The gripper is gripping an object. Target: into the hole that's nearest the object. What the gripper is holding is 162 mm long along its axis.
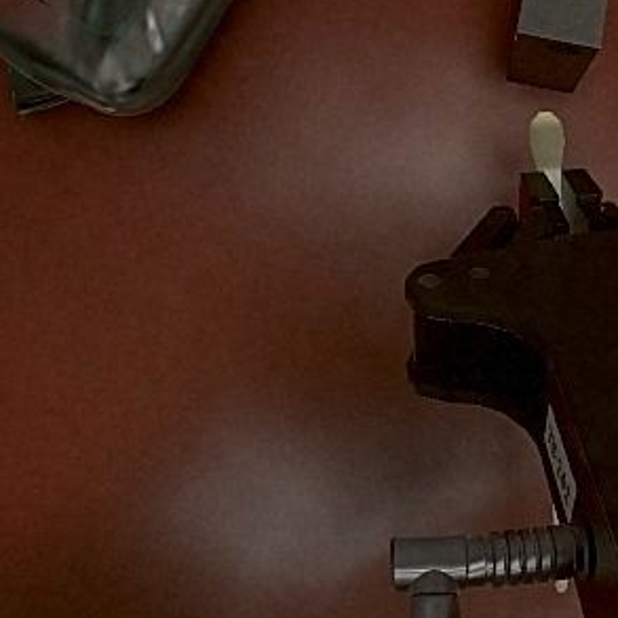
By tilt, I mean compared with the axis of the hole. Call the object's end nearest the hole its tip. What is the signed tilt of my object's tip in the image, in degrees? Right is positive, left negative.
-16°
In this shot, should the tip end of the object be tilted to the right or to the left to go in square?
It should be tilted to the right.
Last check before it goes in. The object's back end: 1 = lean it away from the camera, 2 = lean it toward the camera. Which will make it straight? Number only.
2
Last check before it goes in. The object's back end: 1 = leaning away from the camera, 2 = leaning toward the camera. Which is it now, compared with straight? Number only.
1
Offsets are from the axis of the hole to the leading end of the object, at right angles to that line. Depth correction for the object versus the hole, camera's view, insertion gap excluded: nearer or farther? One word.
nearer
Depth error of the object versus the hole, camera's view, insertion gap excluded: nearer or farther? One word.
farther
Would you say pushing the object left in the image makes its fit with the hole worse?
Yes
